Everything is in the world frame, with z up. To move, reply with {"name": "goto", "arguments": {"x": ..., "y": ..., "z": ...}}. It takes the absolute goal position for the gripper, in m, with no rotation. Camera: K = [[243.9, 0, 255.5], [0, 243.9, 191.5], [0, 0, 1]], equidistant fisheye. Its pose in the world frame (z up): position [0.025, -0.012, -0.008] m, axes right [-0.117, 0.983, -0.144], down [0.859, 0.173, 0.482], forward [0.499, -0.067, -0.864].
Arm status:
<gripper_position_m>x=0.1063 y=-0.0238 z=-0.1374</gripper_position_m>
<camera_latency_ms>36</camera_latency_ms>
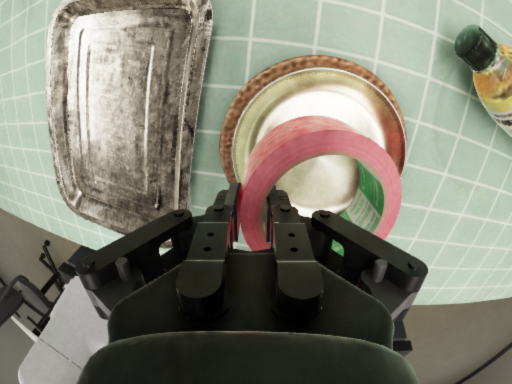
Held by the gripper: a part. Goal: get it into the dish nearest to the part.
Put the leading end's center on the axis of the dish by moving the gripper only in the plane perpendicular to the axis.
{"name": "goto", "arguments": {"x": 0.0913, "y": -0.0181, "z": -0.1374}}
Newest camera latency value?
36 ms
